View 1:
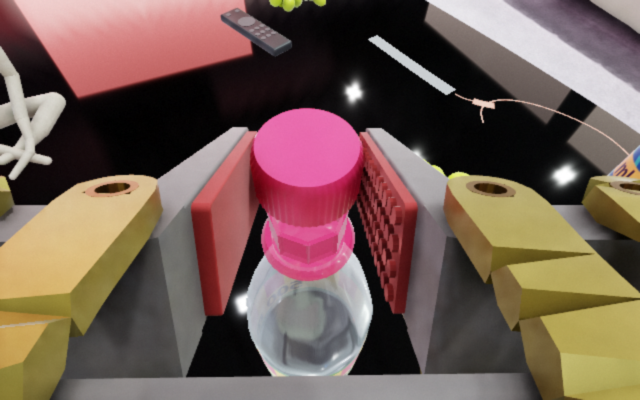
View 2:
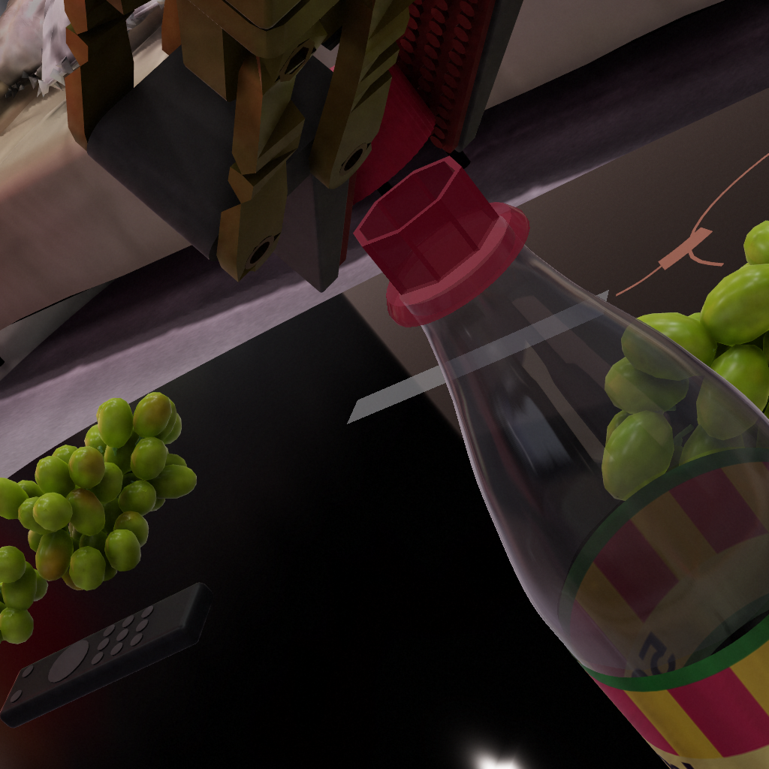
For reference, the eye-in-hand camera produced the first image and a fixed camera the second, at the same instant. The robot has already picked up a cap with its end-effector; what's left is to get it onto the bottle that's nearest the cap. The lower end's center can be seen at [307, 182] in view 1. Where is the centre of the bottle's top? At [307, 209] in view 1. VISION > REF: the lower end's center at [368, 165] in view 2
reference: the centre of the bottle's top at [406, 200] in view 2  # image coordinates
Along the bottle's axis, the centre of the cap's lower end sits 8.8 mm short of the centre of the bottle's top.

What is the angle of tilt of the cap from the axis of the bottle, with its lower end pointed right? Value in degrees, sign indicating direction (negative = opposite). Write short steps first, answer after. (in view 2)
Lower end at [368, 165]
10 mm back along its center line: [336, 123]
If it were straight, that would be at [335, 123]
The difference has a component of 0.6 px right
At about 5.48 px/mm, that's 0.6 / 5.48 = 0.1 mm
Its rear end leans asin(0.1 / 10) = 1° that way, so its lower end points left
Final answer: -1

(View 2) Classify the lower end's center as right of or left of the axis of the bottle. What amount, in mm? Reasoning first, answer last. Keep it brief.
Lower end at [368, 165], bottle at [406, 200]
Gap along the axis ≈ 8.8 mm
Pushed straight on, it lands at [396, 201]
Its miss has a component of 8.0 px left
Scale that way ≈ 5.37 px/mm
Offset = 8.0 / 5.37 = 1.5 mm
Final answer: Left, 1.5 mm

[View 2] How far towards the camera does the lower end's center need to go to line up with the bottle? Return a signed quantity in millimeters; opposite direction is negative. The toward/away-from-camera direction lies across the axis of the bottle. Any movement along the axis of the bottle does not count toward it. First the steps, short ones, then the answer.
View 2: lower end at [368, 165], bottle at [406, 200]
View 1: lower end at [307, 182], bottle at [307, 209]
Let g be the gap along the axis, d the offset away from view 2's camera, and s the offset to the right in view 2
s ≈ -1.5 mm
In view 2 it looks 9.4 mm out along the axis: 0.95 g + 0.31 d = 9.4
In view 1 it looks 7.9 mm out along the axis: 0.55 g + 0.77 d - 0.34 s = 7.9
Solving: g = 8.8 mm, d = 3.3 mm
Final answer: 3.3
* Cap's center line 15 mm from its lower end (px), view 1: [307, 147]
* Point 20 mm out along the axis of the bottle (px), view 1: [307, 167]
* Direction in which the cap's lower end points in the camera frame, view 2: [0.59, 0.71, 0.39]
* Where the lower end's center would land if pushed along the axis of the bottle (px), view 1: [307, 199]
